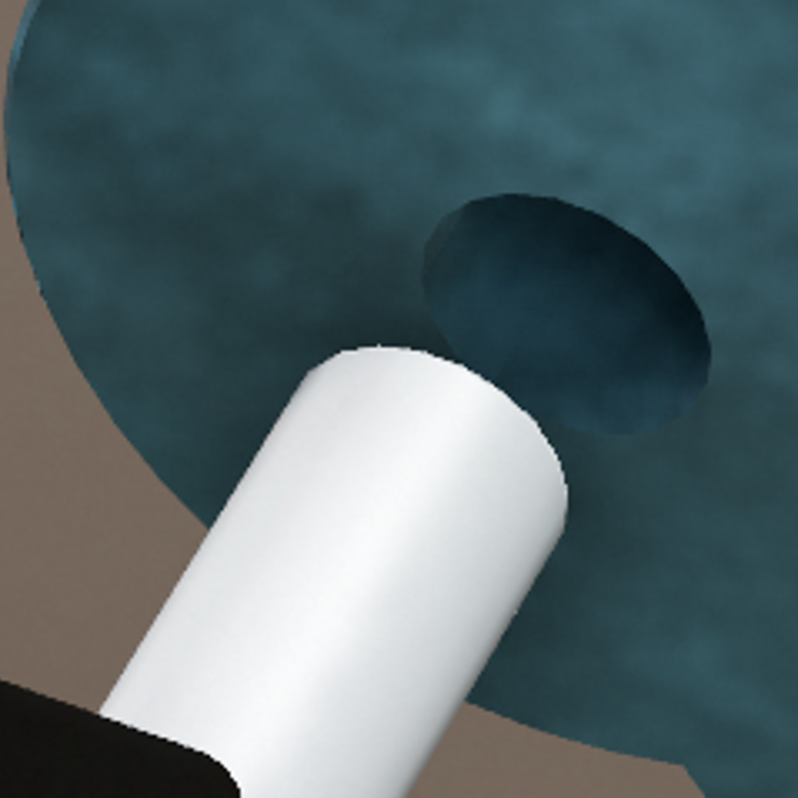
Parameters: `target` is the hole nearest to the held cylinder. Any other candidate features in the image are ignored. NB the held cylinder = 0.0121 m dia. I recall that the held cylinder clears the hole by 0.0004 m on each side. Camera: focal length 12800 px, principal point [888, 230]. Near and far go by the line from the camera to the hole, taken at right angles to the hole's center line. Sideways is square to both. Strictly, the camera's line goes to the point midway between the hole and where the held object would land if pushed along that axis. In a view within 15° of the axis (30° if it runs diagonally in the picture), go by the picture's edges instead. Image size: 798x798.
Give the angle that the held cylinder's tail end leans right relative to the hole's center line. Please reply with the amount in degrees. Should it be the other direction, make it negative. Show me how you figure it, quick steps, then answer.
Leading end at [432, 456]
10 mm back along its center line: [333, 621]
If it were straight, that would be at [332, 620]
The difference has a component of 1.7 px right
At about 25.17 px/mm, that's 1.7 / 25.17 = 0.1 mm
Its tail end leans asin(0.1 / 10) = 1° that way, so its leading end points left
Answer: +1
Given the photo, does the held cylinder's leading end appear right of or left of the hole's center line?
Left
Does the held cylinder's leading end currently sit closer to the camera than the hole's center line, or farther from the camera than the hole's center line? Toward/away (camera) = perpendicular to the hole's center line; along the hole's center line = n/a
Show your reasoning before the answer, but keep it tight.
Leading end at [432, 456], hole at [565, 315]
Gap along the axis ≈ 12.8 mm
Pushed straight in, it lands at [556, 253]
Its miss has a component of 48.1 px closer to the camera
Scale that way ≈ 16.09 px/mm
Offset = 48.1 / 16.09 = 3.0 mm
Answer: Closer
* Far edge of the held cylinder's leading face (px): [381, 539]
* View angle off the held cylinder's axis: 50°
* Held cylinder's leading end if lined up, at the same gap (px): [442, 518]
